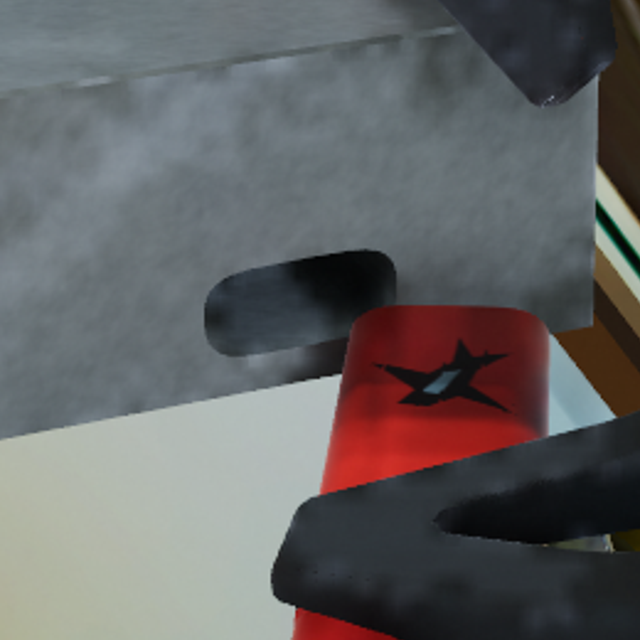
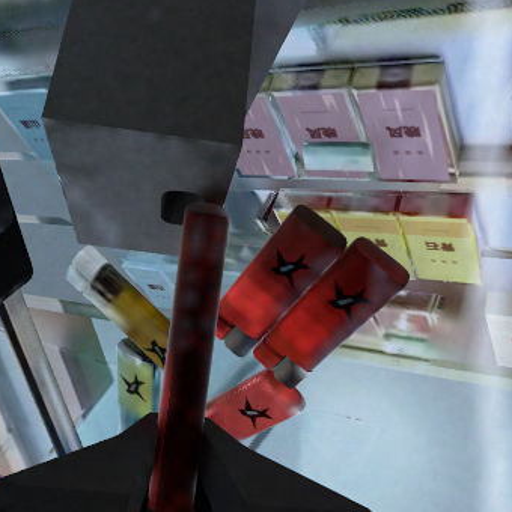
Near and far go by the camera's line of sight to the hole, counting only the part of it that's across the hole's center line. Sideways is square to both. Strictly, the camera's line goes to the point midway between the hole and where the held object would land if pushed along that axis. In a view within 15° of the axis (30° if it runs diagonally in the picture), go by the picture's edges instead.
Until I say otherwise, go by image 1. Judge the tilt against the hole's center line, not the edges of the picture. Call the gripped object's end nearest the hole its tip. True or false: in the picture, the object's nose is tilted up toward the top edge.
True

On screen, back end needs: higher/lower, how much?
Higher, 21°

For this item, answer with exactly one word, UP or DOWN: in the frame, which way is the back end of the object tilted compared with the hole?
DOWN

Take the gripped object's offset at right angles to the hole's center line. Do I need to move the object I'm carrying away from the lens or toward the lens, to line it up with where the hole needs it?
I need to move it toward the lens.

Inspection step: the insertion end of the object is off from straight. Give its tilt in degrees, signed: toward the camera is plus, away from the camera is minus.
-19°
